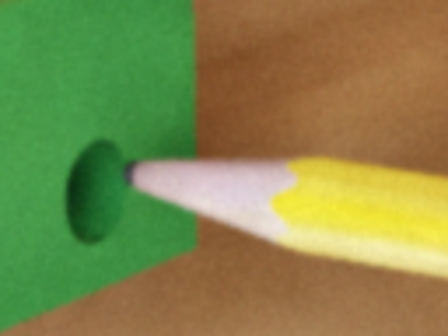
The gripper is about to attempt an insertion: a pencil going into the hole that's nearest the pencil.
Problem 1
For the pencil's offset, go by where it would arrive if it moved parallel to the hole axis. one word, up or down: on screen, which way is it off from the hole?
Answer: up
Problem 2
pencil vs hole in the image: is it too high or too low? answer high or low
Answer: high
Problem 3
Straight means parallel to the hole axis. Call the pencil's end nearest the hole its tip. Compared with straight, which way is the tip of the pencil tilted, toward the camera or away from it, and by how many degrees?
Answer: Toward the camera, 4°
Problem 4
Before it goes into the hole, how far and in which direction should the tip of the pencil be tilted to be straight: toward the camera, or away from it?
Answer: 4° away from the camera
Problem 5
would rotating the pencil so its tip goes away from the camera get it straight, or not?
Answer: yes
